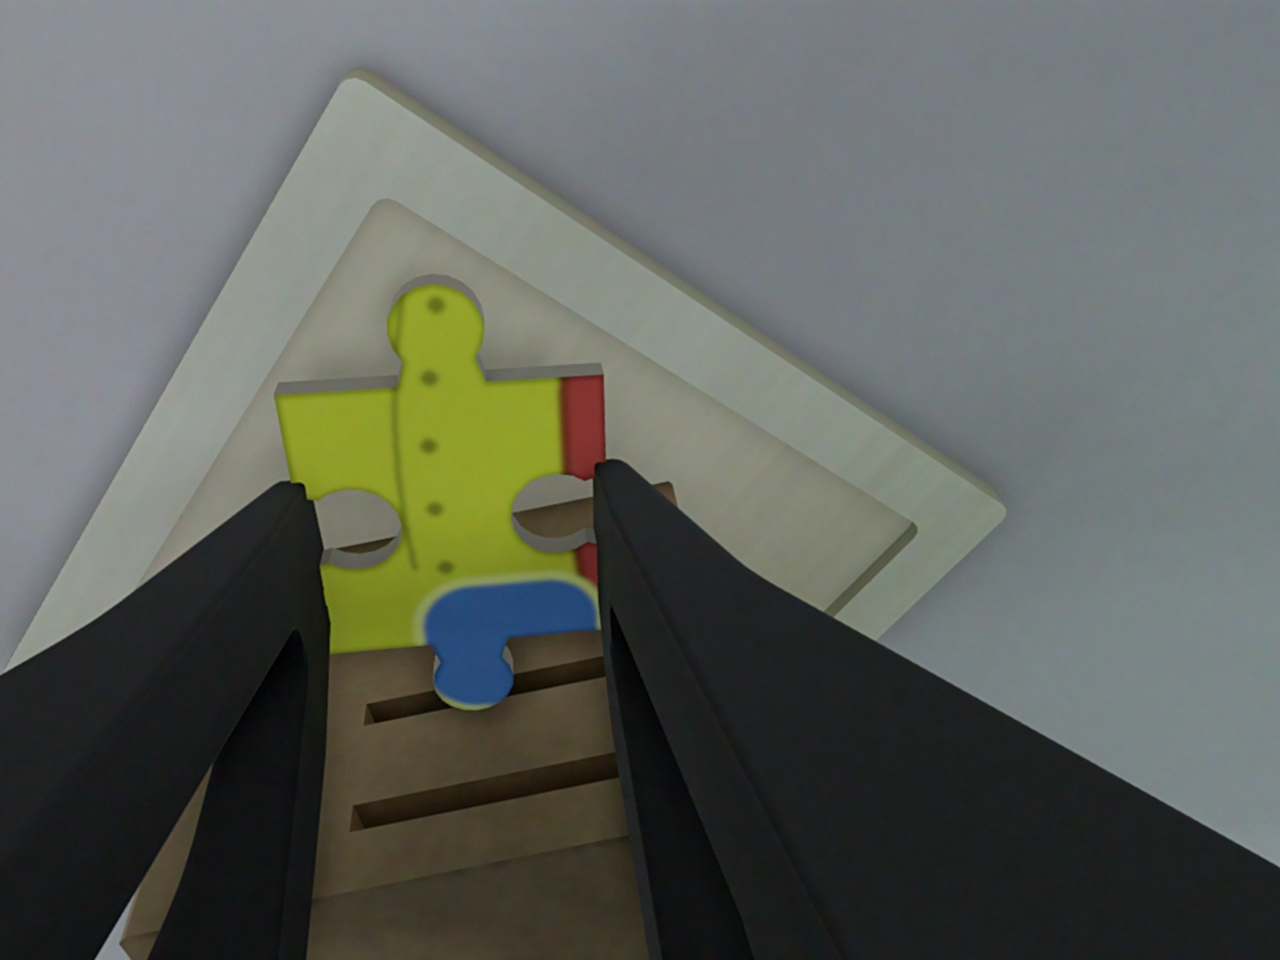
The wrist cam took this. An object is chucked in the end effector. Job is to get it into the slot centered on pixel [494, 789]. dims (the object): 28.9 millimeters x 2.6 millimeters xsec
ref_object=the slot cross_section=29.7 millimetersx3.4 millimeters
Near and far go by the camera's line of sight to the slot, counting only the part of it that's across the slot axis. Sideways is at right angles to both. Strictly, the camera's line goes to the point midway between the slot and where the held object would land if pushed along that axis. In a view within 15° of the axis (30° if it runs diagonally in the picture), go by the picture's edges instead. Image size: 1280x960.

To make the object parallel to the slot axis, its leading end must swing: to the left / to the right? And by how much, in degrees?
Right, 10 deg
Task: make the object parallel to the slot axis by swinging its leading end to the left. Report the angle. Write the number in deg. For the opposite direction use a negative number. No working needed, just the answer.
-10
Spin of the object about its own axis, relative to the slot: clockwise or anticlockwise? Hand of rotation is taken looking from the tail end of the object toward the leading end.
Anticlockwise
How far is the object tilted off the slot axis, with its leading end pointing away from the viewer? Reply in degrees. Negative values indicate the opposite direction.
-1
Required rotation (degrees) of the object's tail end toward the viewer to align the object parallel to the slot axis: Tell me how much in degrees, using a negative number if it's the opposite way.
1
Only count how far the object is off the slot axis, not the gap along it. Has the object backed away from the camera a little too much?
Yes
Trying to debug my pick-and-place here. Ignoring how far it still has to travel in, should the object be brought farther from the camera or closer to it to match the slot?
Closer
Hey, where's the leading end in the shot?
(476, 701)
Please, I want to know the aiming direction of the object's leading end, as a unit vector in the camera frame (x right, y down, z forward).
[0.01, 0.86, 0.51]
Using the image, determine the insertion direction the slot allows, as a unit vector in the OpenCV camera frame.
[0.16, 0.81, 0.56]
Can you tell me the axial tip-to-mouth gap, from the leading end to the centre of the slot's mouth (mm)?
3 mm
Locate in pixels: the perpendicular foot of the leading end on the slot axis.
(487, 770)
